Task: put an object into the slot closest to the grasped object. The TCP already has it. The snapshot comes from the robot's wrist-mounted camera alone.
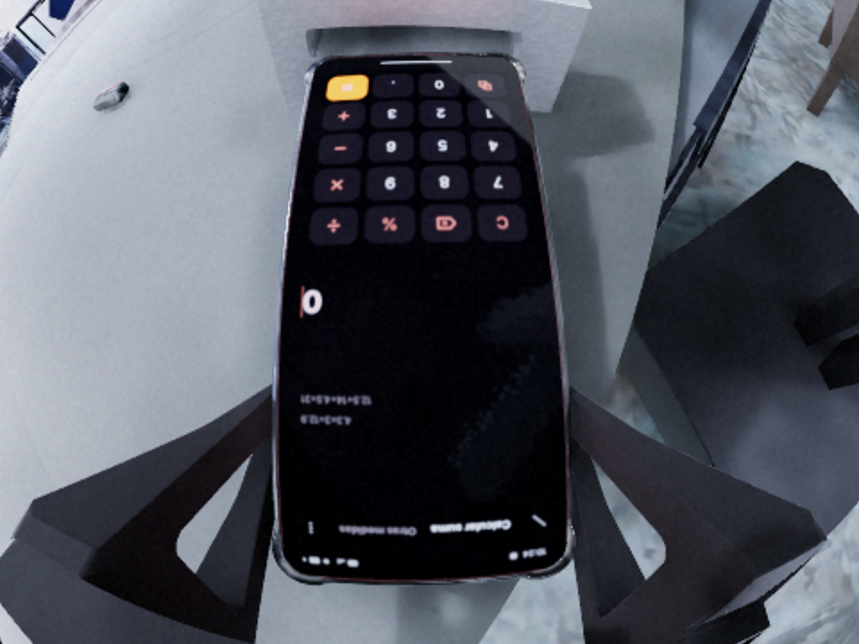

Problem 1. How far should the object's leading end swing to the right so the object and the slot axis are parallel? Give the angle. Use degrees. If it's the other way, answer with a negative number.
-1
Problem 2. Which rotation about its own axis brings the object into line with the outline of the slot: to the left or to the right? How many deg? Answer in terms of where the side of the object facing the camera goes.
right, 3 deg
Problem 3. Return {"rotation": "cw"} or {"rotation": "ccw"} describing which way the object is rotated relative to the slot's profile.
{"rotation": "ccw"}
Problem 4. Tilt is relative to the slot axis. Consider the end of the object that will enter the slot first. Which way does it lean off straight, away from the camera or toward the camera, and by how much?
Toward the camera, 4°
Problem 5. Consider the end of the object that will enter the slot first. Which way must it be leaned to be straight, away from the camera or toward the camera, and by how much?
Away from the camera, 4°
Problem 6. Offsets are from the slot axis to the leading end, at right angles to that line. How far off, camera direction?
1.7 mm too far from the camera.
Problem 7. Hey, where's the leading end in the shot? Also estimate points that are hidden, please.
(415, 57)
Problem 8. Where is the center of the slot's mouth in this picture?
(414, 41)
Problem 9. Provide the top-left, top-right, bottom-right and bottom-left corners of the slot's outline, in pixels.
(303, 29), (524, 32), (516, 60), (309, 58)
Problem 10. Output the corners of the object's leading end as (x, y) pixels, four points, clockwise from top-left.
(321, 52), (508, 50), (504, 68), (326, 71)
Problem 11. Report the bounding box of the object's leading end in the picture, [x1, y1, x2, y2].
[321, 50, 508, 71]
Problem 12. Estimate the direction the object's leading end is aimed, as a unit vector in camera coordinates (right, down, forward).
[-0.03, -0.95, 0.32]
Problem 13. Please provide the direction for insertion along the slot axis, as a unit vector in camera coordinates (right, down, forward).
[-0.04, -0.92, 0.39]
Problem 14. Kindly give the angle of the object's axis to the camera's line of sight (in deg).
42 deg
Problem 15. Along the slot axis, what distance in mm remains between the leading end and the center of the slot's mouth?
8.5 mm
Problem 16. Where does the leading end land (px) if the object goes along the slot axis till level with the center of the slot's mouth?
(414, 44)
